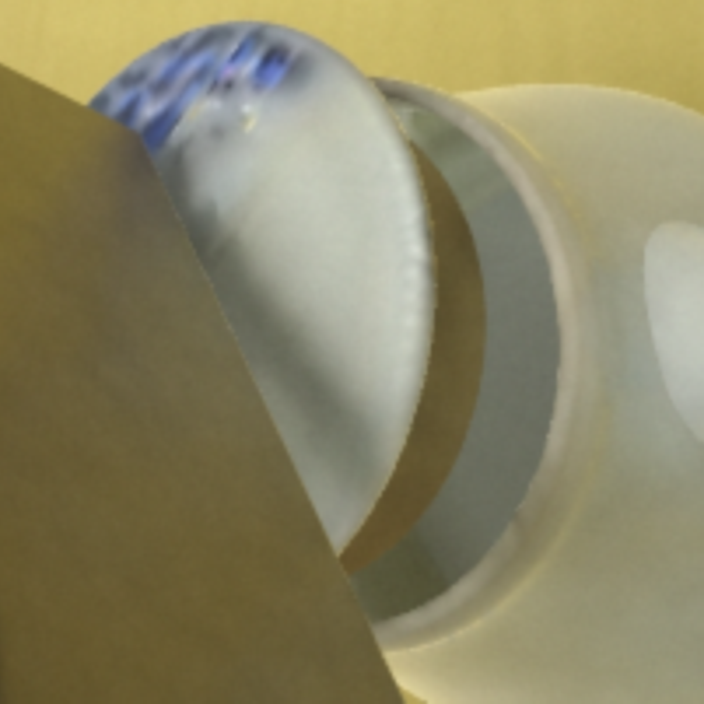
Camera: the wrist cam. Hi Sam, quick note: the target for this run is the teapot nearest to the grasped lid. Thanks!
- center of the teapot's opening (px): (311, 342)
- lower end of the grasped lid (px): (282, 336)
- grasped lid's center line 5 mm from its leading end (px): (250, 327)
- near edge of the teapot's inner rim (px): (555, 398)
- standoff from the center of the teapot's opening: 3.9 mm
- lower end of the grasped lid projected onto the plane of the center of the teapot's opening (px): (304, 341)
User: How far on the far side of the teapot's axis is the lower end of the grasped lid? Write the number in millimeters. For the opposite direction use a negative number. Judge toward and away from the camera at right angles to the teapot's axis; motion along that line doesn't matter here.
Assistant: 1.0
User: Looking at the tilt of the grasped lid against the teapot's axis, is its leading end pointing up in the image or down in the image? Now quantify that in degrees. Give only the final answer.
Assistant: 2° down
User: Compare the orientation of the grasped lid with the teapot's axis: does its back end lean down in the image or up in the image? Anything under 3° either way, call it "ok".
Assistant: ok
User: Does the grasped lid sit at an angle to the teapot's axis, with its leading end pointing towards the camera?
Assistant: yes
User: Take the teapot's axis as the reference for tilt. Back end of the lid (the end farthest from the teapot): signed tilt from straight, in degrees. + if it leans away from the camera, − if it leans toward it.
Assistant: 4°
